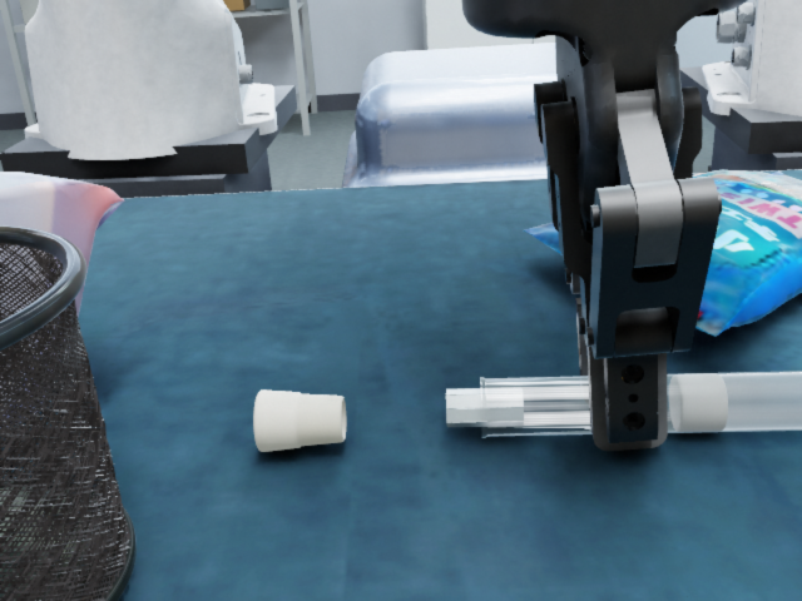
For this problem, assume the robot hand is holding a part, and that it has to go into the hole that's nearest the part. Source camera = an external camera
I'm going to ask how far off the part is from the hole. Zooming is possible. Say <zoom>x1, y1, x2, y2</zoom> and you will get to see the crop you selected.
<zoom>330, 270, 640, 580</zoom>
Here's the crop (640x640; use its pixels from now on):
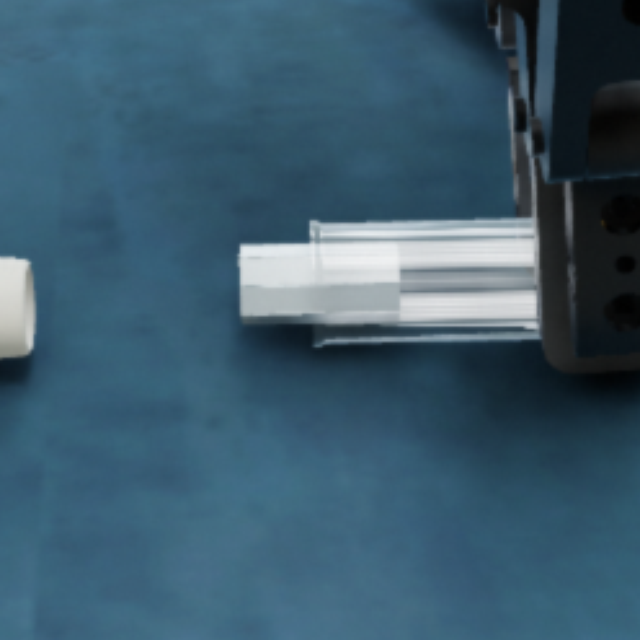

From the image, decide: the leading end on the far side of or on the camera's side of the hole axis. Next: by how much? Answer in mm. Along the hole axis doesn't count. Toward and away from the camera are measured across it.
Can't tell exactly from this view: probably between 3.0 mm to the far side and 17.0 mm to the far side. A closer look or another angle would help.

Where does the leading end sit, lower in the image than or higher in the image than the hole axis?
Higher

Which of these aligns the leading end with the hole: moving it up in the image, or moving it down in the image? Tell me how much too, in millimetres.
Down, 2.6 mm

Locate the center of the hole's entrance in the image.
(29, 307)

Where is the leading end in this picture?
(241, 285)

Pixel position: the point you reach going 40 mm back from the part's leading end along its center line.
(498, 279)

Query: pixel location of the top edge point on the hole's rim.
(28, 264)

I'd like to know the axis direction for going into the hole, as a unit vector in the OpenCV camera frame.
[-1.00, 0.03, 0.05]

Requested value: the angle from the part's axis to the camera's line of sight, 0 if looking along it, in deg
88 degrees

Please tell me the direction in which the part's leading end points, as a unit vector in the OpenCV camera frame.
[-1.00, 0.03, 0.08]

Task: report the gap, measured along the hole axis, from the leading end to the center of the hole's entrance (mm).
32.6 mm

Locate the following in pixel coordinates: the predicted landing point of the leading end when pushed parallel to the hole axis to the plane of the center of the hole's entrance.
(34, 290)

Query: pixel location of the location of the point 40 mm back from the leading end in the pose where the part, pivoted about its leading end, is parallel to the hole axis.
(497, 278)

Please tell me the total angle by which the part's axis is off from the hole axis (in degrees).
2 degrees
